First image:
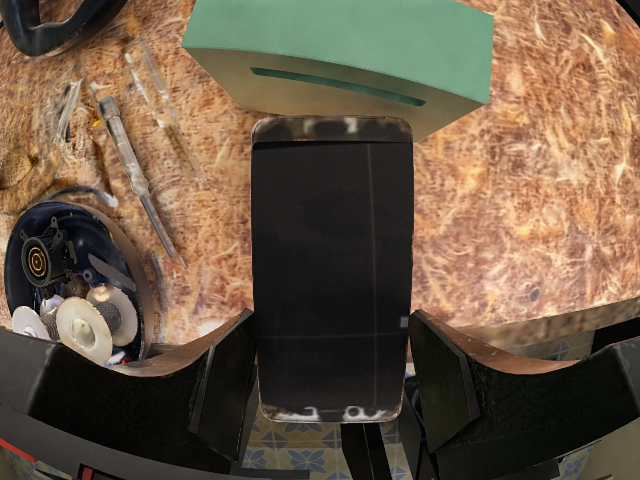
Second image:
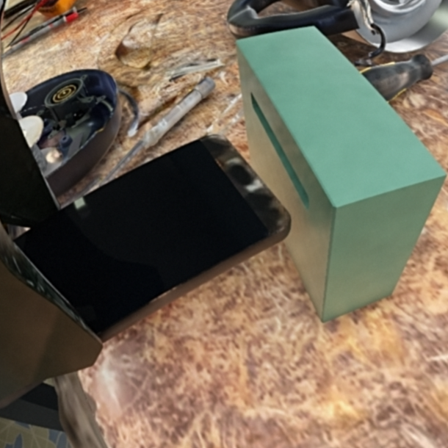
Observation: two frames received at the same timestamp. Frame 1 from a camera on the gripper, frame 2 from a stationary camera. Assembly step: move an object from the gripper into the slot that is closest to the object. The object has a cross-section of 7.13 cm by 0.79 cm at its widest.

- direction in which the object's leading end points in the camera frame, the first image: [0.00, -1.00, -0.09]
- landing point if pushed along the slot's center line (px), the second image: (277, 168)
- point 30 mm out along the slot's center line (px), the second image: (206, 164)
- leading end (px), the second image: (255, 175)
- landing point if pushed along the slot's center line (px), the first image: (336, 95)
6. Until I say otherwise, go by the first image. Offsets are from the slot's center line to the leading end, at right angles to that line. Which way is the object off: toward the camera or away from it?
Away from the camera, 15 mm.
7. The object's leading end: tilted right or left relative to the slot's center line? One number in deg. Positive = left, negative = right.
11
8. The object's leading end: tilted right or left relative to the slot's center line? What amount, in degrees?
left, 11°
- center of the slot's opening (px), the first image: (338, 84)
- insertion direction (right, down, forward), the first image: [0.20, -0.97, -0.13]
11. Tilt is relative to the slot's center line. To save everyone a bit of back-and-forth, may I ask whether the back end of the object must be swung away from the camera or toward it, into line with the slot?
Away
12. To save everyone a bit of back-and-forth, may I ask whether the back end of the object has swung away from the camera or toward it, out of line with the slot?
Toward
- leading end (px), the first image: (332, 116)
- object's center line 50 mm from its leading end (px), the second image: (151, 226)
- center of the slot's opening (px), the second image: (275, 143)
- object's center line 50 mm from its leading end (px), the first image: (332, 229)
